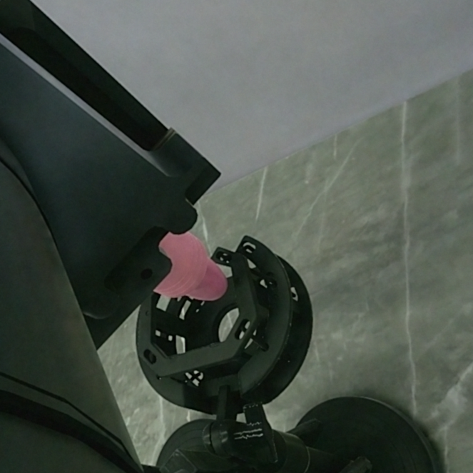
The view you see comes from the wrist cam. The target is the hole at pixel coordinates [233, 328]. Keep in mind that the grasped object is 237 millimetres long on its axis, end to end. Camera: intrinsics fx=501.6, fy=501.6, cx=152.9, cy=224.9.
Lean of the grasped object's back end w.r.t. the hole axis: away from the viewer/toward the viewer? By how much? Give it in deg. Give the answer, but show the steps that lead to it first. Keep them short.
Leading end at (214, 285)
30 mm back along its center line: (185, 269)
If it were straight, that would be at (180, 265)
The difference has a component of 5.5 px toward the viewer
At about 1.47 px/mm, that's 5.5 / 1.47 = 3.7 mm
Its back end leans asin(3.7 / 30) = 7° that way, so its leading end points away from the viewer
So: Toward, 7 deg
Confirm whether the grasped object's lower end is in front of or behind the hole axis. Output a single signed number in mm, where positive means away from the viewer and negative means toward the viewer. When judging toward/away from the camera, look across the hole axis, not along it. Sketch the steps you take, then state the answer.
Leading end at (214, 285), hole at (233, 328)
Gap along the axis ≈ 49.1 mm
Pushed straight in, it lands at (259, 313)
Its miss has a component of 16.5 px toward the viewer
Scale that way ≈ 1.4 px/mm
Offset = 16.5 / 1.4 = 11.8 mm
So: -11.8
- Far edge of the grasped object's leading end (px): (202, 279)
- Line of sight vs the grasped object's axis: 33 deg
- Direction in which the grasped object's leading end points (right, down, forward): [0.57, 0.36, 0.74]
